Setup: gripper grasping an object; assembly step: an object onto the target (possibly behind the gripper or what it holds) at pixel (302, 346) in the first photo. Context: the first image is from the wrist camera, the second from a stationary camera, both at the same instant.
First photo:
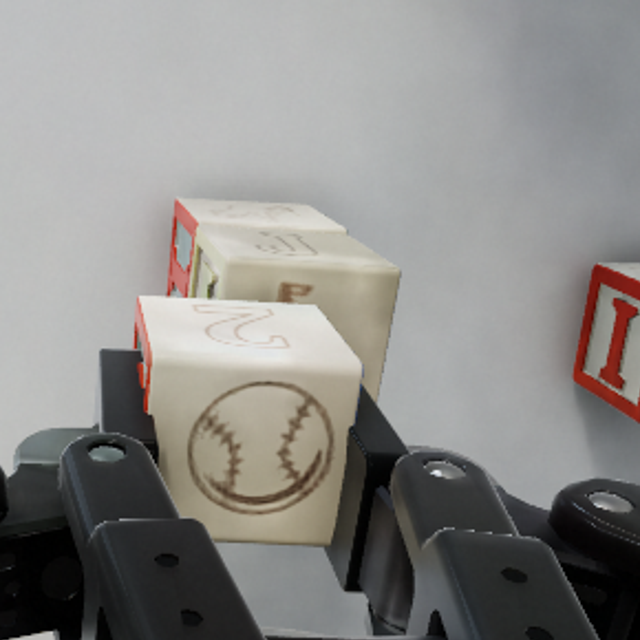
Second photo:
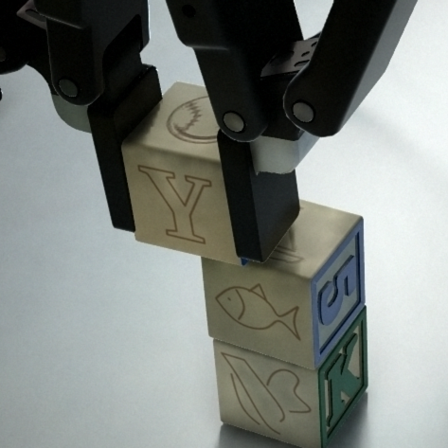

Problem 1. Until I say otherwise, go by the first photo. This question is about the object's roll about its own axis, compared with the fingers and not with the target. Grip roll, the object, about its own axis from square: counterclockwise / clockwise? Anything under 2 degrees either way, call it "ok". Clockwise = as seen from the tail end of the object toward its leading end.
ok
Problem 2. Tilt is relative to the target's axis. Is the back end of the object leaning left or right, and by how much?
Left, 2.9°
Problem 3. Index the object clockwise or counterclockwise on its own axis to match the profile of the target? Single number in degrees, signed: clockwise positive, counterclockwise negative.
1.4
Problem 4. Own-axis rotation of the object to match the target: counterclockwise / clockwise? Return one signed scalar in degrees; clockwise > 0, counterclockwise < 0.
1.4
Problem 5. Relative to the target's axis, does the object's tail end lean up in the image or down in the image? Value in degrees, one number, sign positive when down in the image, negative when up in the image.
1.5
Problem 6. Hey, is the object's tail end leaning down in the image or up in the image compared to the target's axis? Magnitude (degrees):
down, 1.5 degrees
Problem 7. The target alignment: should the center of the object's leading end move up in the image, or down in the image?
up
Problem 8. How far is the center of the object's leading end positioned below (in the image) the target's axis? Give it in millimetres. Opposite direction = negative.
5.1
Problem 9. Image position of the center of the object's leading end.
(217,380)
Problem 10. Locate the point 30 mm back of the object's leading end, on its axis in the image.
(246,456)
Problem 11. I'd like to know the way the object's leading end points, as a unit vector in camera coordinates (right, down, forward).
[-0.02, -0.34, 0.94]
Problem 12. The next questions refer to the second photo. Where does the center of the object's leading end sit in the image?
(217,221)
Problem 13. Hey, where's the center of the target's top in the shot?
(282,230)
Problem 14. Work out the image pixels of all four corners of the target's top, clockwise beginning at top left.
(256,184), (365,213), (310,280), (197,247)
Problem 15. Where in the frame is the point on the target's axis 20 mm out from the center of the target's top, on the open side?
(278,164)
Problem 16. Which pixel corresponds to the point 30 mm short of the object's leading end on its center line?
(201,120)
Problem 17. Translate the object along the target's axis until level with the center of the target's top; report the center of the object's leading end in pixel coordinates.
(218,229)
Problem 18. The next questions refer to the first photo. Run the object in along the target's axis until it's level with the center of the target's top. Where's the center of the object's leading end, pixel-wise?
(214,375)
